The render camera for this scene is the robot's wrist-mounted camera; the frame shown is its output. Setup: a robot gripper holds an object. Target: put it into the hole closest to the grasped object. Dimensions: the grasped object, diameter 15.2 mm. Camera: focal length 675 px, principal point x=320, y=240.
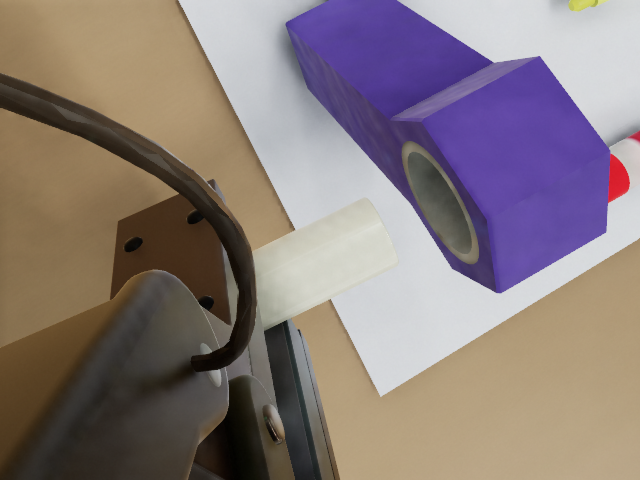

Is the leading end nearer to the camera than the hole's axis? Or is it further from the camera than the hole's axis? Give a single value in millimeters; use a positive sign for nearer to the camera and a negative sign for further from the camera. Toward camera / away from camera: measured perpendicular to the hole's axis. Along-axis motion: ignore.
-14
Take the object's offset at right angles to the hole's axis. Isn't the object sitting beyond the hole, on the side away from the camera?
Yes
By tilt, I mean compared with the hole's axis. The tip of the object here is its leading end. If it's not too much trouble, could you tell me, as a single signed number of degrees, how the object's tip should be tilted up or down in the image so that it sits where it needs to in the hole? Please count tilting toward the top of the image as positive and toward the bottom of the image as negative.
+3.1°
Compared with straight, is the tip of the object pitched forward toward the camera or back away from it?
The tip is pitched forward toward the camera.
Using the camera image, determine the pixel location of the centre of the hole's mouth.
x=438, y=203
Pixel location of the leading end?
x=382, y=230
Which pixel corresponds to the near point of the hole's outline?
x=454, y=194
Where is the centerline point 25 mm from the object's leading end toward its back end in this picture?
x=268, y=285
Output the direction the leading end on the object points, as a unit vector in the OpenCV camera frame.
[0.90, -0.44, 0.04]
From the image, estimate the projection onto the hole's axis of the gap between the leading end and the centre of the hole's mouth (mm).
9 mm
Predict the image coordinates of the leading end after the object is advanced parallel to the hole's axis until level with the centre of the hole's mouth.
x=418, y=210
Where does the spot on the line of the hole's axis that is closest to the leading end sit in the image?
x=397, y=226
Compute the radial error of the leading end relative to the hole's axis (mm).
14 mm
